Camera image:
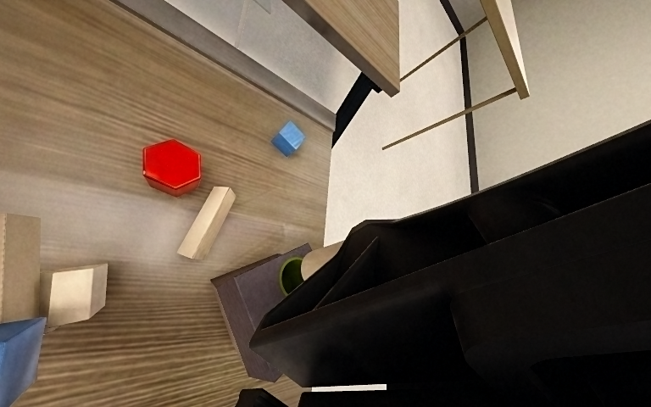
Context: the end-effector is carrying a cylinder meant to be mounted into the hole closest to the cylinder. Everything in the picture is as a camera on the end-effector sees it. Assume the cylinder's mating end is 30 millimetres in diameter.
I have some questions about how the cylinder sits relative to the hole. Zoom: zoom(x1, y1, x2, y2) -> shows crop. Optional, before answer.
zoom(250, 210, 350, 310)
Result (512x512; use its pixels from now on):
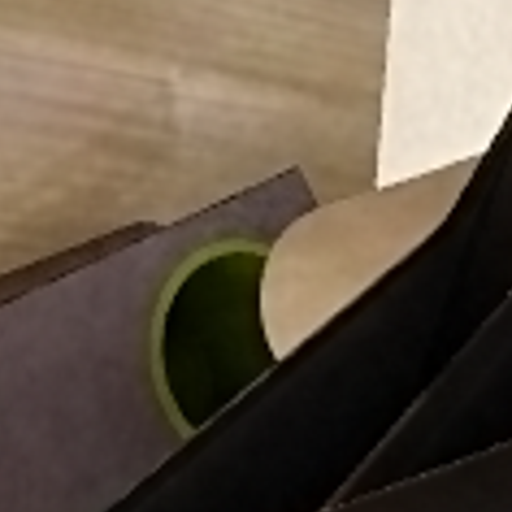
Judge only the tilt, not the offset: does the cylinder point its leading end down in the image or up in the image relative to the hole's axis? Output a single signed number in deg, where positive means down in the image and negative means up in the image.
-6
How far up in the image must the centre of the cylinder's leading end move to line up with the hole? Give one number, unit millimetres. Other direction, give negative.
-1.6
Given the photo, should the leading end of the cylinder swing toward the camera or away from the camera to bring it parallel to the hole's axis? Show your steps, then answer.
If it were straight, the cylinder would be seen about 41° from end-on
It's seen about 31° from end-on
Its back end leans 41 - 31 = 10° toward the camera, so its leading end points away from the camera
Final answer: Toward
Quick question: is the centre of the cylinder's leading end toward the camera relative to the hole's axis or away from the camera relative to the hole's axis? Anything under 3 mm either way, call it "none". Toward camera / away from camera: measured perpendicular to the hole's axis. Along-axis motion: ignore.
Away
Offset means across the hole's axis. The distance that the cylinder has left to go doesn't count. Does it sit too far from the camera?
Yes.
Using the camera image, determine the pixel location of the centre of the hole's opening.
[249, 348]
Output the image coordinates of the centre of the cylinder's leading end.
[341, 299]
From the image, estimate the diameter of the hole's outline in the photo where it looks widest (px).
203 px
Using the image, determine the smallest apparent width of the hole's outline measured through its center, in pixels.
163 px
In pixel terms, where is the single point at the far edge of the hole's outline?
[320, 318]
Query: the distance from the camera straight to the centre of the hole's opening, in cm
18.2 cm
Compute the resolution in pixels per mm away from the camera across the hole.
4.9
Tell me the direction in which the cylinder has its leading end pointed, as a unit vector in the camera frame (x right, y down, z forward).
[-0.55, 0.36, 0.75]
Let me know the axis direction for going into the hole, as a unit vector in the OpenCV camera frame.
[-0.64, 0.46, 0.61]
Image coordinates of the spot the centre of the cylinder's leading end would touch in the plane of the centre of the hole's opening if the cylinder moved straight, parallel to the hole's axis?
[263, 332]
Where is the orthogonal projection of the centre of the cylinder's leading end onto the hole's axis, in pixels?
[327, 316]
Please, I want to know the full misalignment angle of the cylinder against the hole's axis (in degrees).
11°
